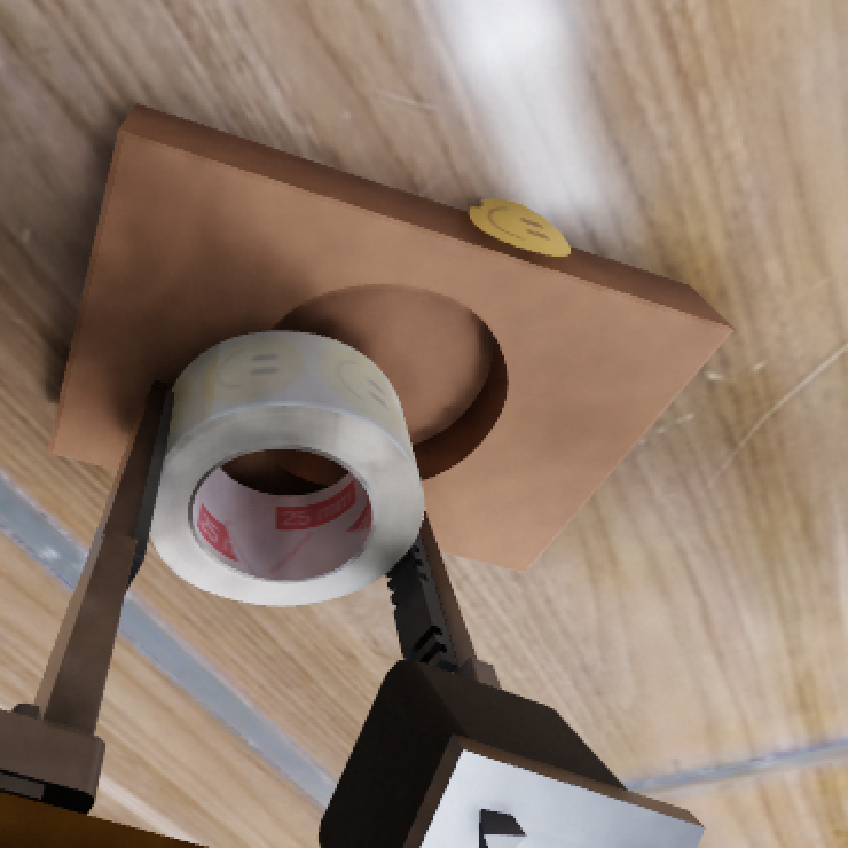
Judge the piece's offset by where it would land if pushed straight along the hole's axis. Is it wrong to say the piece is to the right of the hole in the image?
Yes
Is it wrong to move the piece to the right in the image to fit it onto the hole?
No
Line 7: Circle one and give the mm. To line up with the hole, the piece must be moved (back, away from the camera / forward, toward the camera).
Forward, toward the camera, 7.9 mm
